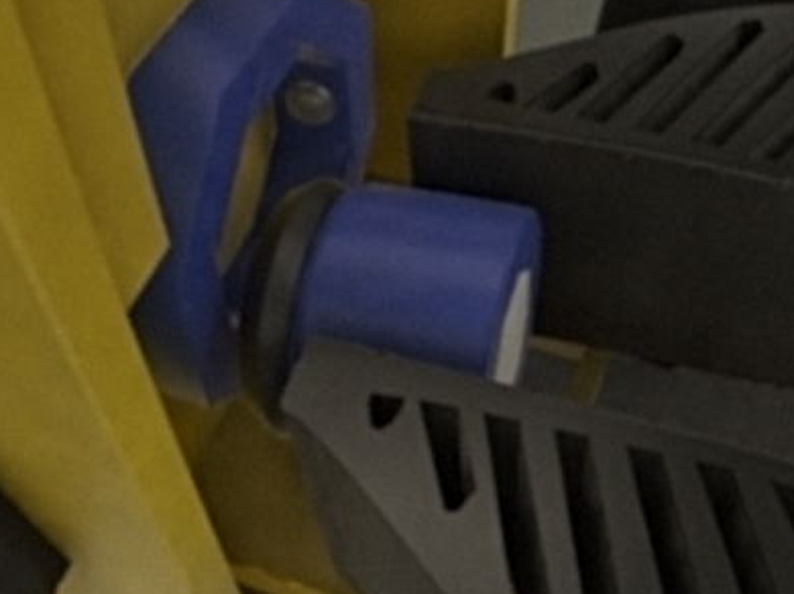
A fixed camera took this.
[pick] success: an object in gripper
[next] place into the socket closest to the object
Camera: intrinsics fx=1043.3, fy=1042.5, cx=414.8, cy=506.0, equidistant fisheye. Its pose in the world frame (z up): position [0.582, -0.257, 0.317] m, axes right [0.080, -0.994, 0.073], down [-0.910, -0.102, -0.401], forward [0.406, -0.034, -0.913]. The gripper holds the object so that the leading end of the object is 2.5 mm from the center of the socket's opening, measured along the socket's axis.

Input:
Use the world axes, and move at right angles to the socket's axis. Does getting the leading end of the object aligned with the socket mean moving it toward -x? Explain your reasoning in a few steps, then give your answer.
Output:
Move toward the bottom of the picture ≈ -8.9 mm, along [-0.79, 0.17, -0.58]
Move away from the viewer ≈ 1.6 mm, along [0.54, -0.23, -0.81]
x: -8.9 × -0.79 + 1.6 × 0.54 = 7.9 mm
So: No

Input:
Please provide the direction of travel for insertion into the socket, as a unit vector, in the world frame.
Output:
[0.27, 0.96, -0.09]

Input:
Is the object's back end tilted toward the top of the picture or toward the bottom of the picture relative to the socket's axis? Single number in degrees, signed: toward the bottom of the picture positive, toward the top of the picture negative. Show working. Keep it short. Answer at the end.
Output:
Leading end at [283, 303]
10 mm back along its center line: [397, 323]
If it were straight, that would be at [395, 336]
The difference has a component of 12.5 px toward the top of the picture
At about 12.25 px/mm, that's 12.5 / 12.25 = 1.0 mm
Its back end leans asin(1.0 / 10) = 6° that way, so its leading end points toward the bottom of the picture
So: -6

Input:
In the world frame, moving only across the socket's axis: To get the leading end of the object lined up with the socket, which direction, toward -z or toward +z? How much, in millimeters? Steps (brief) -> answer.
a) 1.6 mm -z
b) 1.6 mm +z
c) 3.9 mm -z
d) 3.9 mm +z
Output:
Move toward the bottom of the picture ≈ -8.9 mm, along [-0.79, 0.17, -0.58]
Move away from the viewer ≈ 1.6 mm, along [0.54, -0.23, -0.81]
z: -8.9 × -0.58 + 1.6 × -0.81 = 3.9 mm
So: d

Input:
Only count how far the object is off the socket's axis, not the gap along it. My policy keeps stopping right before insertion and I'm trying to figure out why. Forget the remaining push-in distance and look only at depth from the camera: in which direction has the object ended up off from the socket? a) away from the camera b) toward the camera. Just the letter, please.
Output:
b

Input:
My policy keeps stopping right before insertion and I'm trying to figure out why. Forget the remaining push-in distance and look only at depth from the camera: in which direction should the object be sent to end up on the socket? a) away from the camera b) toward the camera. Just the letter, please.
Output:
a

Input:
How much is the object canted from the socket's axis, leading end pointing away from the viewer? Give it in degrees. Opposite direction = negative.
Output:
1
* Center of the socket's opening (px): [291, 196]
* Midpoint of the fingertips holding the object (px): [389, 327]
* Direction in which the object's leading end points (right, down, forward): [-0.96, -0.22, 0.19]
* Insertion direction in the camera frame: [-0.94, -0.31, 0.16]
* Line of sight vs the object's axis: 70°
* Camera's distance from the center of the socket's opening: 9.0 cm
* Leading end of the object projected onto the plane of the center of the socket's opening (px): [256, 295]
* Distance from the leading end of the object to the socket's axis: 9.1 mm
